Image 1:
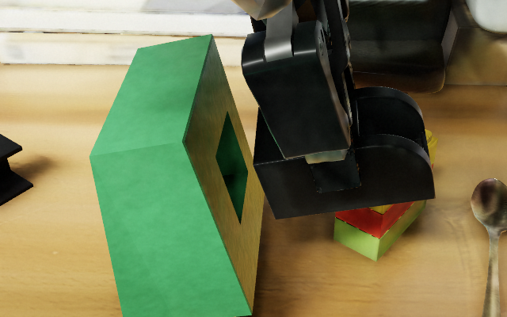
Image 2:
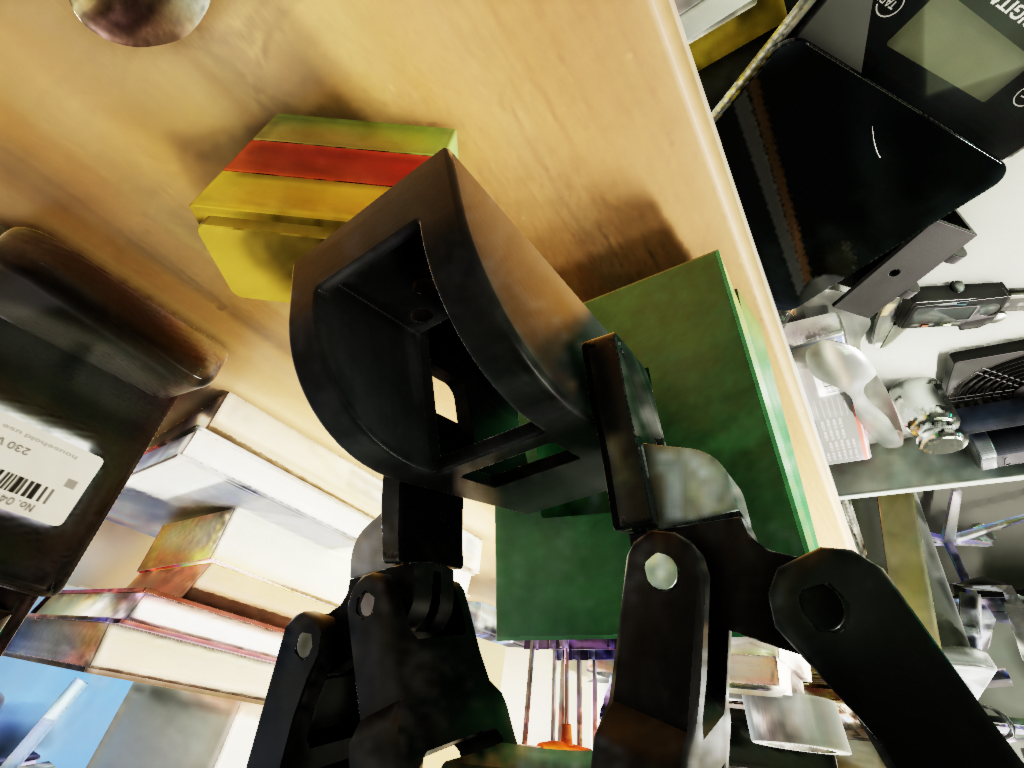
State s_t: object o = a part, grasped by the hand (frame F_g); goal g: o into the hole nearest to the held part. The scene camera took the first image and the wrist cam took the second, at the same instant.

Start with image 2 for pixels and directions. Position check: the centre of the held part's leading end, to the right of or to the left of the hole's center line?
right

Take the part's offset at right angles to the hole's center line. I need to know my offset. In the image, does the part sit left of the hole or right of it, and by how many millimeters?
Right of it, 0.6 mm

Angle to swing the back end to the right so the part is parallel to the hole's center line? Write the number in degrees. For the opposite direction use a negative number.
-1

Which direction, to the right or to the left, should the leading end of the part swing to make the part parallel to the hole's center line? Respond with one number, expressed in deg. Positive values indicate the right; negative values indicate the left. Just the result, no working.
1

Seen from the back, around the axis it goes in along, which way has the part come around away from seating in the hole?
Counterclockwise

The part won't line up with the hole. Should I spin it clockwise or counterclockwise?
Spin it 10° clockwise.

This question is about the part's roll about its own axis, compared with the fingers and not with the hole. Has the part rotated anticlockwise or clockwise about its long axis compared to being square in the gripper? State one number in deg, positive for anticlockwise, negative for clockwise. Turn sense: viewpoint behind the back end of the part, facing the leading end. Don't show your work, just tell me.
9
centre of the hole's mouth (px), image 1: (233, 165)
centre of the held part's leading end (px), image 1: (265, 161)
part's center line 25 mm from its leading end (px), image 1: (312, 155)
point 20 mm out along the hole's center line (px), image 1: (270, 160)
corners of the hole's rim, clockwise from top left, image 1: (226, 105), (248, 172), (240, 226), (215, 157)
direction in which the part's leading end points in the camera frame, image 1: [-0.96, 0.13, 0.23]
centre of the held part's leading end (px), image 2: (572, 429)
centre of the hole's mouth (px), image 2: (594, 445)
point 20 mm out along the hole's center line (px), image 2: (566, 428)
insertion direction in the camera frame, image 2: [0.55, 0.37, 0.75]
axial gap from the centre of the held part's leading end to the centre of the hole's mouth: 17.7 mm
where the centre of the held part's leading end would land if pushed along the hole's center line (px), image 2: (596, 444)
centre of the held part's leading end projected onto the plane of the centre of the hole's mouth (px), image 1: (233, 166)
